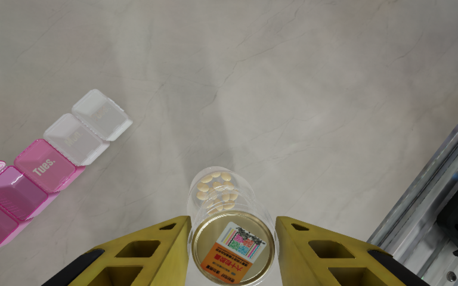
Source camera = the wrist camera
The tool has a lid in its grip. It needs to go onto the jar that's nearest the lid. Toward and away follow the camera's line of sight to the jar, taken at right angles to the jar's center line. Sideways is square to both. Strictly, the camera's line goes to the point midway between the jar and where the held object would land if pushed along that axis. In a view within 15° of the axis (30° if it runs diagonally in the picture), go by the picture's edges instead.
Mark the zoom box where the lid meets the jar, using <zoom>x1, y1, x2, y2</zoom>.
<zoom>160, 150, 290, 280</zoom>
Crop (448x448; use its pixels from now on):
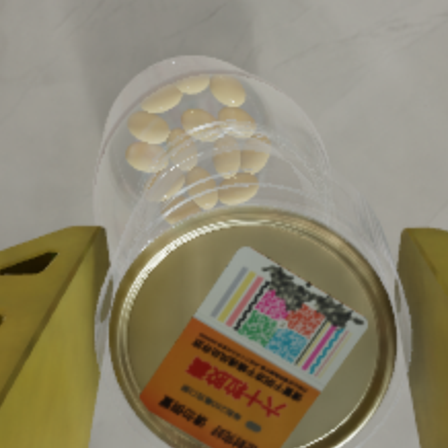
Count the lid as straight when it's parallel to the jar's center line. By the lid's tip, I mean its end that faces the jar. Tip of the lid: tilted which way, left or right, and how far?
15° to the right
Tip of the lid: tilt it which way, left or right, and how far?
15° to the left
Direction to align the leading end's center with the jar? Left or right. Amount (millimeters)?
0 mm
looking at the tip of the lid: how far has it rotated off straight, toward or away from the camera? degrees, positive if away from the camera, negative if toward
-5°
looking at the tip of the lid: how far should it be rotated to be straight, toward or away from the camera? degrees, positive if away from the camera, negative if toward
+5°
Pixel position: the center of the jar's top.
[241, 244]
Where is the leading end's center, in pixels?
[253, 273]
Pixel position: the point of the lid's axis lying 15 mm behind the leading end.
[251, 345]
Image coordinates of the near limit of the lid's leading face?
[192, 155]
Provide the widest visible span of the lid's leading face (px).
273 px
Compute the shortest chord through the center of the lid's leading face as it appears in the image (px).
253 px
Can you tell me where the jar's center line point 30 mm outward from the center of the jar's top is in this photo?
[283, 329]
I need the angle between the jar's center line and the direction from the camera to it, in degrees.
20 degrees
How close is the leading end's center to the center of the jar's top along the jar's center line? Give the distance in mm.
12 mm
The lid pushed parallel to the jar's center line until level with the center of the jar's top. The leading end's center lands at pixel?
[239, 244]
